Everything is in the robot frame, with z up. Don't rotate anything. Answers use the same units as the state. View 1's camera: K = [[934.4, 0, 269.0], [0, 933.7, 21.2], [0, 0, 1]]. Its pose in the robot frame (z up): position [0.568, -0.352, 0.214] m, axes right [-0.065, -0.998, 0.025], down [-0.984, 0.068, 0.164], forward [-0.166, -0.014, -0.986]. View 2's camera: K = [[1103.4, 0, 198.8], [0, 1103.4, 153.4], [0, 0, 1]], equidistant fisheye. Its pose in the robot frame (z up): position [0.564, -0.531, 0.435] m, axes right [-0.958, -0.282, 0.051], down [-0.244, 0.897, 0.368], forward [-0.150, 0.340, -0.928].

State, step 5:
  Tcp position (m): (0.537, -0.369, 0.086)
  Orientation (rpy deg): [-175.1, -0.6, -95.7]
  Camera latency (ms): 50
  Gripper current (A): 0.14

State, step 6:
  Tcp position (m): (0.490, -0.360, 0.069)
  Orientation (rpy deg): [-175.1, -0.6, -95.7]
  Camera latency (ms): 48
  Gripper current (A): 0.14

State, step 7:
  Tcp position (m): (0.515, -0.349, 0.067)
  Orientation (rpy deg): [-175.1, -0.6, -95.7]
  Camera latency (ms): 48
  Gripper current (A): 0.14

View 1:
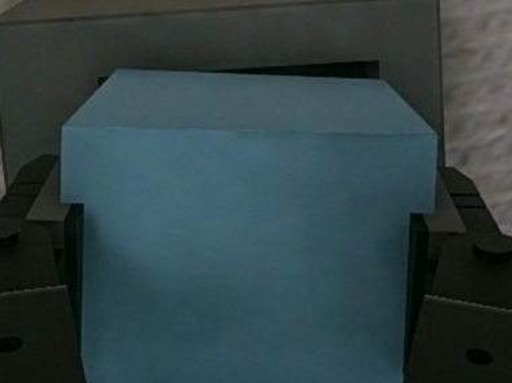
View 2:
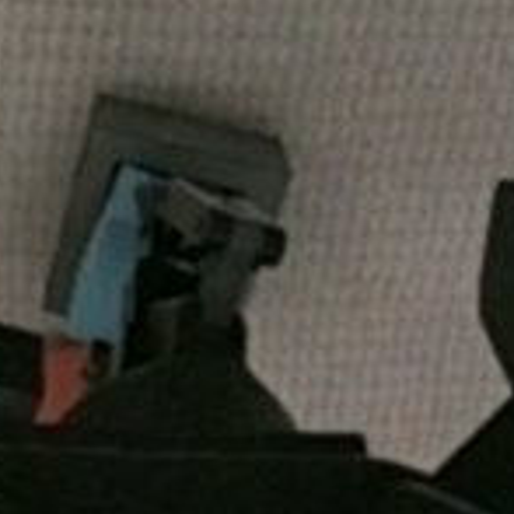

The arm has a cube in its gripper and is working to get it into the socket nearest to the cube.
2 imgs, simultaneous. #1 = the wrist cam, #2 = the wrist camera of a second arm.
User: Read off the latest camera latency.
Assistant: 48 ms

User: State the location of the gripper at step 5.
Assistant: (0.537, -0.369, 0.086)

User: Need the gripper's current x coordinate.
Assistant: 0.515 m
